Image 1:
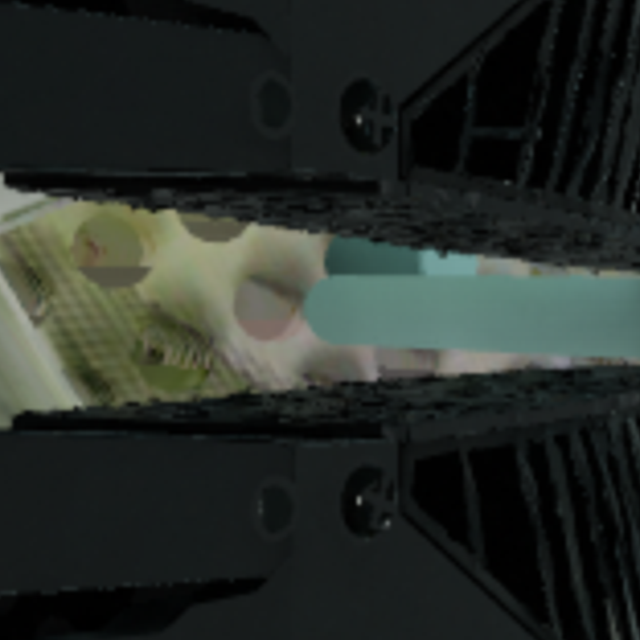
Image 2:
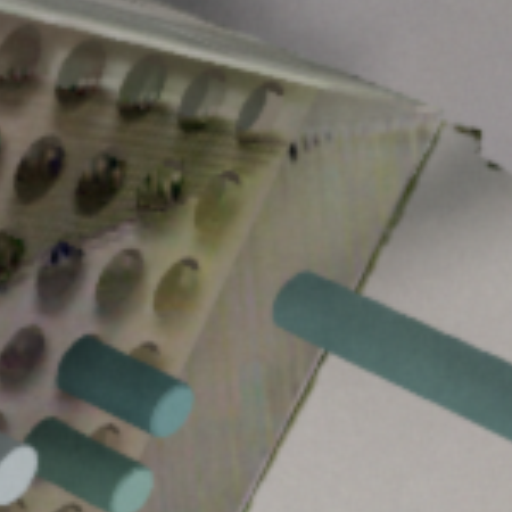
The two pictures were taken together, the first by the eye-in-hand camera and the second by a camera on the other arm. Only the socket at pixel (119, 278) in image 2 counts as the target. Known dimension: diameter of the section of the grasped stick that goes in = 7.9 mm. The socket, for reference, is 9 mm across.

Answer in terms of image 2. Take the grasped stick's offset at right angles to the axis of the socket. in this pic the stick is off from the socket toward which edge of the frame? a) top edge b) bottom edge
a
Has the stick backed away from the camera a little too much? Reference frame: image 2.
Yes
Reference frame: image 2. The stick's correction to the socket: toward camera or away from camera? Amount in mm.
Toward camera, 2.4 mm.
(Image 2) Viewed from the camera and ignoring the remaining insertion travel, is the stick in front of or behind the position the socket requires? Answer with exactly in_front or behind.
behind
